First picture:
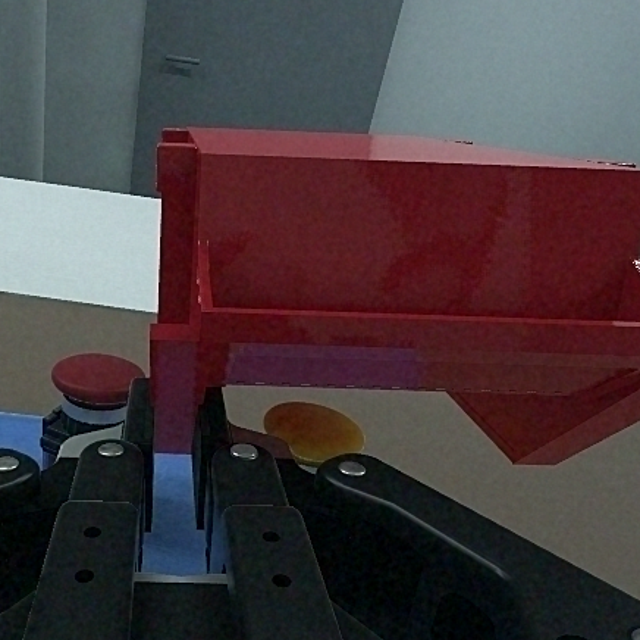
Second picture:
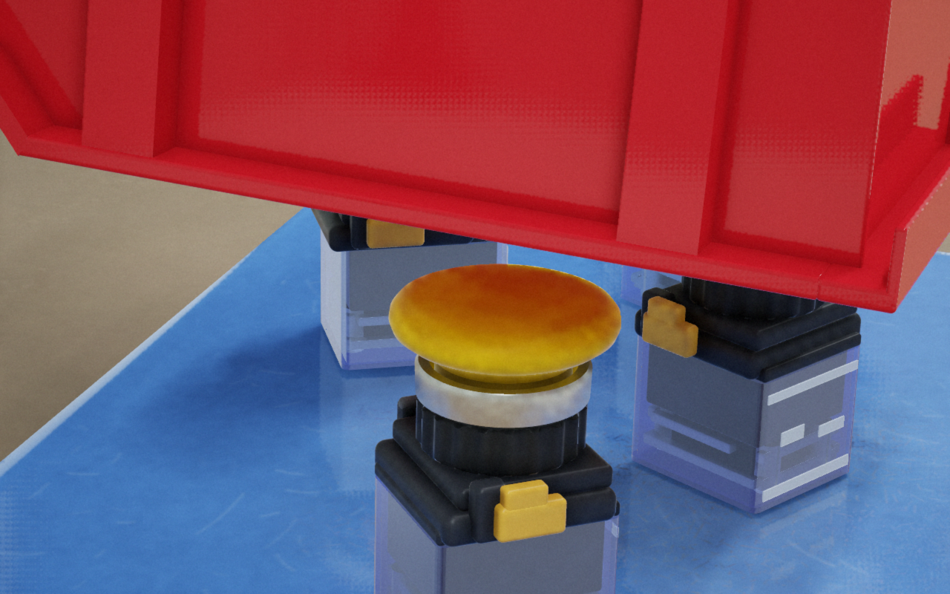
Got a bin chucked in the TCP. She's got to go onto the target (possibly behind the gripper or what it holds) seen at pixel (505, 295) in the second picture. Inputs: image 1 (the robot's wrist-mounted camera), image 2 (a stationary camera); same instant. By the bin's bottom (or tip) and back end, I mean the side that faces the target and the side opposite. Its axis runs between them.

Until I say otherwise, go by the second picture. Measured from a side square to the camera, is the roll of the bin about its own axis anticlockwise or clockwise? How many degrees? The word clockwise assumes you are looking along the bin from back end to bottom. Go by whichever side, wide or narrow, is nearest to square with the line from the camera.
clockwise, 16°
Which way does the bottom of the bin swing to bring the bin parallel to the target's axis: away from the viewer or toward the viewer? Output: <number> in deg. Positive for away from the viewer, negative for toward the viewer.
5
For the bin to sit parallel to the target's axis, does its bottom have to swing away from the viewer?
yes
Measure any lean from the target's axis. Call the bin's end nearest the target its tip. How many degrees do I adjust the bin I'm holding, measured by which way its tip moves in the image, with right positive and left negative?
4°
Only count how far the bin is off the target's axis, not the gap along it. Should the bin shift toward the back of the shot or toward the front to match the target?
Toward the front
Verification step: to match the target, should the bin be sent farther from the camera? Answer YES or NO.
NO
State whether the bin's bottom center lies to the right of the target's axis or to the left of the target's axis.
right
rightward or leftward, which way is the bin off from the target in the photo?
rightward
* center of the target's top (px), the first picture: (315, 421)
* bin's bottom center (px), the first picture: (304, 363)
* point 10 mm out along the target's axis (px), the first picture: (322, 399)
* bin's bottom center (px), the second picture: (540, 156)
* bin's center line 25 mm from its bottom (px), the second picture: (555, 12)
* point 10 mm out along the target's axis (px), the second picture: (506, 240)
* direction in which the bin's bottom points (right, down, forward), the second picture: [-0.09, 0.95, 0.30]
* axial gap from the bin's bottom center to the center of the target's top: 22.5 mm
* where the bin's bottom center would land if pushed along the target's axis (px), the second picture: (536, 279)
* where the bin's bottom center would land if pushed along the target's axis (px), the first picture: (291, 415)
